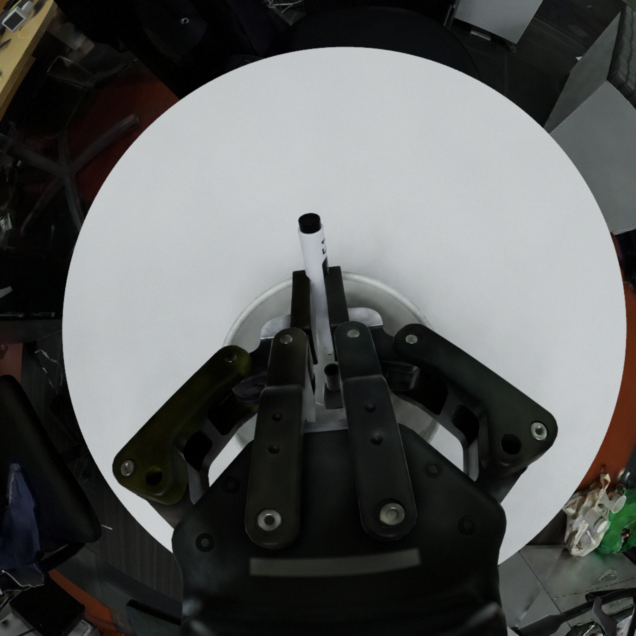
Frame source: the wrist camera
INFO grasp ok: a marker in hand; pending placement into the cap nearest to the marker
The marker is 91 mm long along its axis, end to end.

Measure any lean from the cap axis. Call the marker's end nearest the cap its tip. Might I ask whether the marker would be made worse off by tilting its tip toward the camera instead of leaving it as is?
No
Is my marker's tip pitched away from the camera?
Yes.
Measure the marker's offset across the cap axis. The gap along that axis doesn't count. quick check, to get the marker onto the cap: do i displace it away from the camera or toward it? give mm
away from the camera, 1.7 mm
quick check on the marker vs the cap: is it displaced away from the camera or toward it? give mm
toward the camera, 1.7 mm
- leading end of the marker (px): (329, 355)
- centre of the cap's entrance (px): (332, 369)
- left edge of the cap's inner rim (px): (326, 370)
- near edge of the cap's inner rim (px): (332, 374)
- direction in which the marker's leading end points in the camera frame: [0.11, 0.64, 0.76]
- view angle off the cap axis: 34°
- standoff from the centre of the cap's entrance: 0.0180 m
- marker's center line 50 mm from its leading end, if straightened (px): (319, 290)
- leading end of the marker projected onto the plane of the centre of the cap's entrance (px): (332, 372)
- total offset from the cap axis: 0.0017 m
